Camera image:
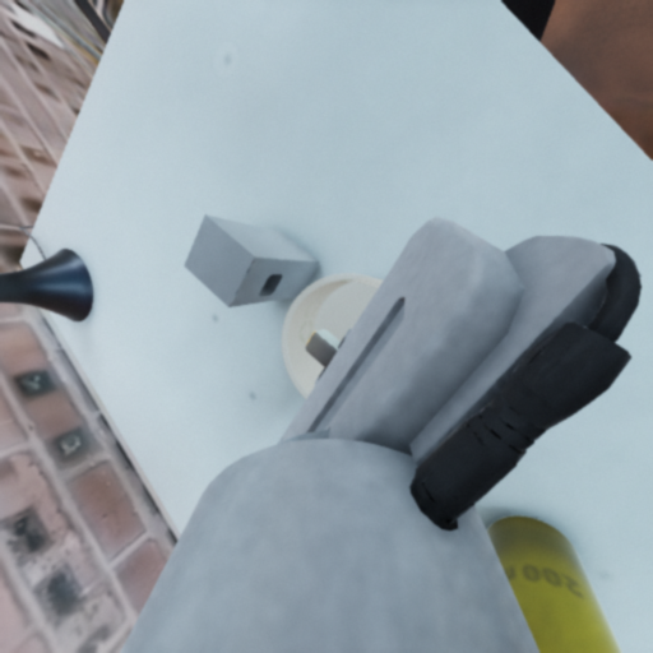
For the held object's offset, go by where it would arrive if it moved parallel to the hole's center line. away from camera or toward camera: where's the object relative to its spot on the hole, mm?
away from camera, 10 mm
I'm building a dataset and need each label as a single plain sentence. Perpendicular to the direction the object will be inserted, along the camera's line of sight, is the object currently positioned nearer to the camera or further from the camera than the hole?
It is positioned further from the camera.
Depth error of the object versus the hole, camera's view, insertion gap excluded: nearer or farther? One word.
farther
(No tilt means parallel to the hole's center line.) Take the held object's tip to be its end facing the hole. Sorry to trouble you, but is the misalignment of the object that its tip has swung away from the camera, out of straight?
Yes
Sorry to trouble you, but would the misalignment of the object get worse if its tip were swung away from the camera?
Yes
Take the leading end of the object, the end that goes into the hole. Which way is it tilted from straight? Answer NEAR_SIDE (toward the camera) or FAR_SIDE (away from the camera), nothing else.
FAR_SIDE
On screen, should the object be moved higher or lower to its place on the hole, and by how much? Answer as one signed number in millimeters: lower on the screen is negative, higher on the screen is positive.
+8 mm
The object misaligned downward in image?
Yes
